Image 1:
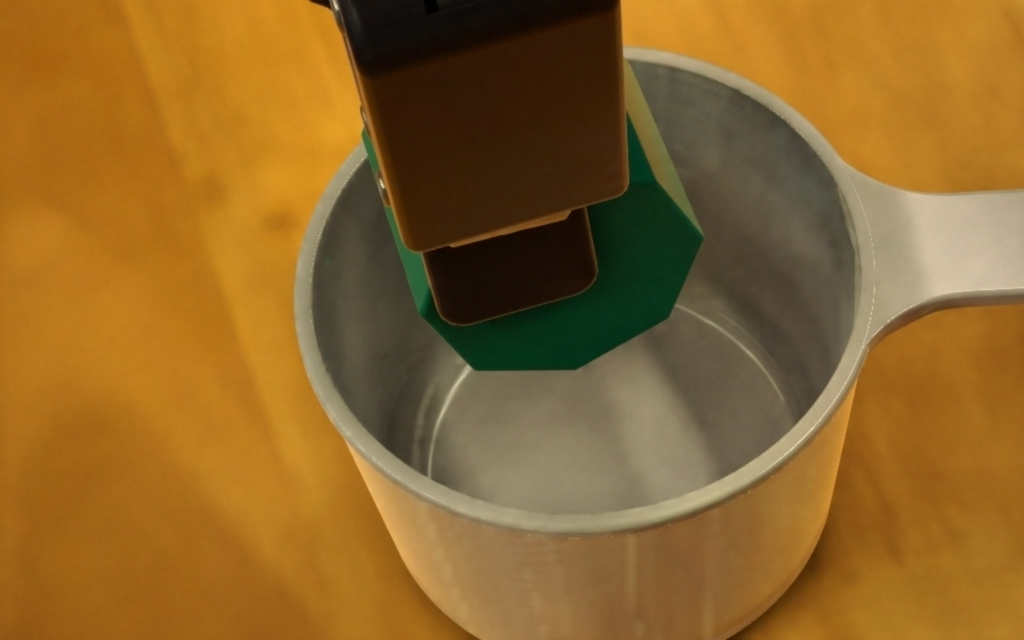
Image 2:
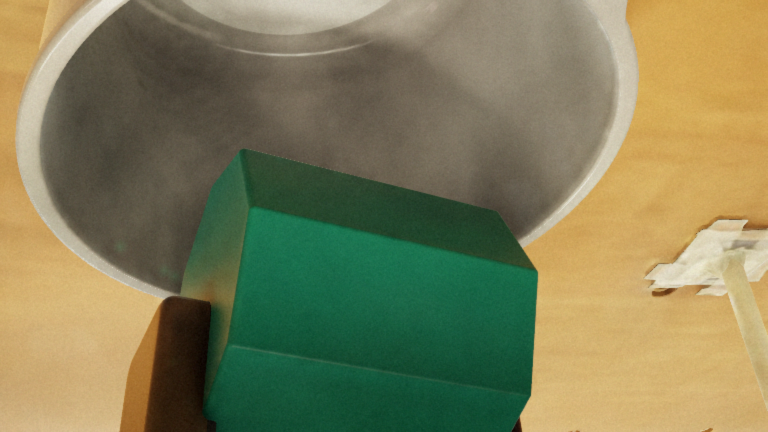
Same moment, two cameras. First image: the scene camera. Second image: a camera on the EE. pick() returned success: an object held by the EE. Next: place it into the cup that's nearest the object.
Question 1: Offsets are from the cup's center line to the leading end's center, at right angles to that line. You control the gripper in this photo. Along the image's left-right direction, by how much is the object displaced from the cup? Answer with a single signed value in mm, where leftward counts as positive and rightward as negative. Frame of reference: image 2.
-1.1 mm

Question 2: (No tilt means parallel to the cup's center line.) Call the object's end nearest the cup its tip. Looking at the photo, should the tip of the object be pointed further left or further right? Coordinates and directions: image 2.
It should be pointed further left.

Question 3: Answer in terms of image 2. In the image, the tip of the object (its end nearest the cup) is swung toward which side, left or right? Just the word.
right

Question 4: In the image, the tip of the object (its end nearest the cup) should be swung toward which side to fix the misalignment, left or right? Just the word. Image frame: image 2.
left

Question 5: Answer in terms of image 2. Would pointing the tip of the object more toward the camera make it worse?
Yes

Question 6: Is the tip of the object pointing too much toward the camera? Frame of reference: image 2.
Yes

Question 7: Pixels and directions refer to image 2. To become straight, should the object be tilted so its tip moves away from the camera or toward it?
It should be tilted so its tip moves away from the camera.
